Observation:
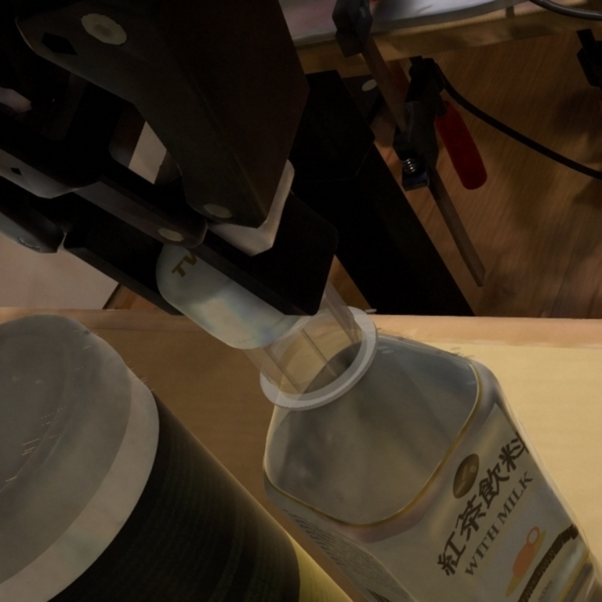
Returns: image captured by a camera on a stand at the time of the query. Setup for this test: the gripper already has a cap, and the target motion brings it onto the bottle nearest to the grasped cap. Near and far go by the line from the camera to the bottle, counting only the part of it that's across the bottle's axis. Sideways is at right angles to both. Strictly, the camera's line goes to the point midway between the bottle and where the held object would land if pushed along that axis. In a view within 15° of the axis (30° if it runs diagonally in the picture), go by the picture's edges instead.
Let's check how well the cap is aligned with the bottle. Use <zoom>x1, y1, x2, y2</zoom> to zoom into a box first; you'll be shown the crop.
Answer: <zoom>160, 200, 380, 420</zoom>
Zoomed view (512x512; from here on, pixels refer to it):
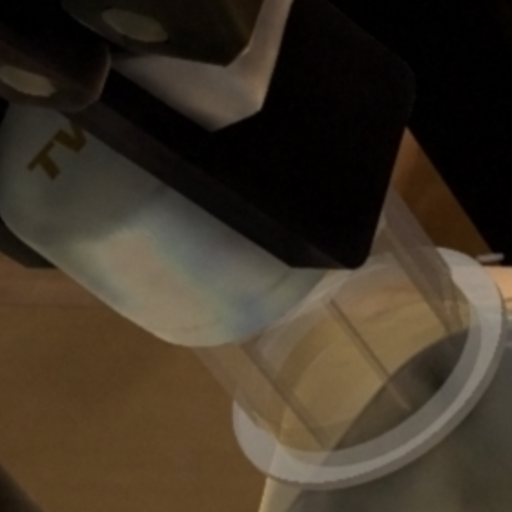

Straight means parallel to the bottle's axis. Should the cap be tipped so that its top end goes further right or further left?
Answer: right

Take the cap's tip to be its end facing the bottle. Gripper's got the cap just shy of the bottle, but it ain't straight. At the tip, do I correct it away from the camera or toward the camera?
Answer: Toward

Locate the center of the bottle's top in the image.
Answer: (273,241)

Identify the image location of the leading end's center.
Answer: (242,202)

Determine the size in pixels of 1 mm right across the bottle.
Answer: 9.8

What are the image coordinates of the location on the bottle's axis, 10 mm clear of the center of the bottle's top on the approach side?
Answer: (224,177)

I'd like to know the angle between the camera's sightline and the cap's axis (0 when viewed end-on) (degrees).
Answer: 47.9°

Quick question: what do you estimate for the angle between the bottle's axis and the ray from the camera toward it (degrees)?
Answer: 53.2°

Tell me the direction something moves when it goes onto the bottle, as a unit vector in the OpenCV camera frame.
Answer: [0.47, 0.64, 0.61]

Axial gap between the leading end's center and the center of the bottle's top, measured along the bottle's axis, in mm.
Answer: 6 mm

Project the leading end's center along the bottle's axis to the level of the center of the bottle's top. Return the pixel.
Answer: (273,242)
